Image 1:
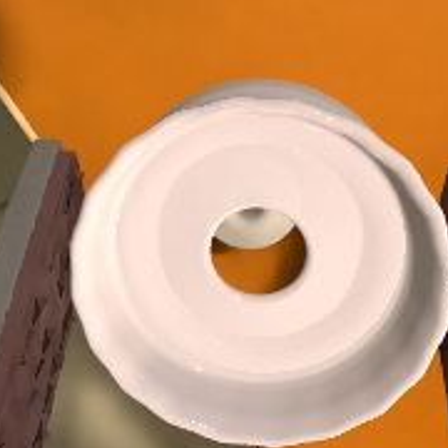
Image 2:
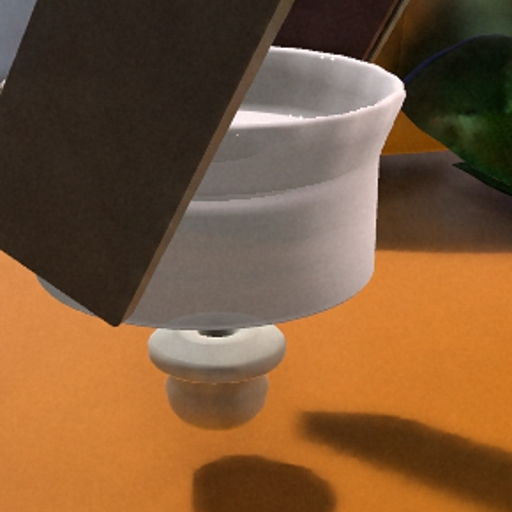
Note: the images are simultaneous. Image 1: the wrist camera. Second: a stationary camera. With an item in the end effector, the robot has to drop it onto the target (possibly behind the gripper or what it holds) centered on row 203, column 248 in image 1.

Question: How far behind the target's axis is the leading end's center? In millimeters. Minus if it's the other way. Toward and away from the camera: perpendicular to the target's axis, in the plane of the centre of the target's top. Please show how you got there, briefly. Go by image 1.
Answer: Image 1: leading end at (259, 211), target at (248, 203)
Image 2: leading end at (206, 261), target at (215, 327)
Let g be the gap along the axis, d the offset away from image 1's camera, and s the offset to the right in image 1
s ≈ 1.7 mm
In image 1 it looks 1.1 mm out along the axis: 0.37 g + 0.93 d - 0.02 s = 1.1
In image 2 it looks 8.1 mm out along the axis: 0.92 g - 0.15 d + 0.36 s = 8.1
Solving: g = 7.8 mm, d = -1.9 mm
Answer: -1.9
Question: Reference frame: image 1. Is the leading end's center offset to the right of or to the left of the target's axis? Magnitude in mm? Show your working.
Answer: Leading end at (259, 211), target at (248, 203)
Gap along the axis ≈ 7.8 mm
Pushed straight on, it lands at (259, 193)
Its miss has a component of 10.5 px to the right
Scale that way ≈ 6.2 px/mm
Offset = 10.5 / 6.2 = 1.7 mm
Answer: right, 1.7 mm
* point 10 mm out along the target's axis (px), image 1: (247, 228)
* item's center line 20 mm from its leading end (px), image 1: (256, 273)
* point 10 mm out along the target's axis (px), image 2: (215, 251)
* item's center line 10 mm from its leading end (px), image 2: (206, 185)
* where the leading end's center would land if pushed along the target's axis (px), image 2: (207, 320)
